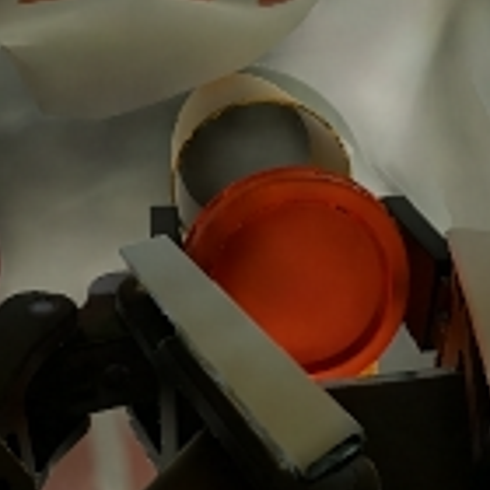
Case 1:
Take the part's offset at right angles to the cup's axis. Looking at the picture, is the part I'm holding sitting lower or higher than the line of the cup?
lower

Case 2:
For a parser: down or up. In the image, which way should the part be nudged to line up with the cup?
up

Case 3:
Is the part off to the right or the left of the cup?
It's off to the right.

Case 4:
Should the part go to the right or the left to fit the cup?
It should go to the left.

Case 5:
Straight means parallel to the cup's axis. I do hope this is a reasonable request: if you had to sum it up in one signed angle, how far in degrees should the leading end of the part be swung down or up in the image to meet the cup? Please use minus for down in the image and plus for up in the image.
+7°

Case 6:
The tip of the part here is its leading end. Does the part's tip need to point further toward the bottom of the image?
No
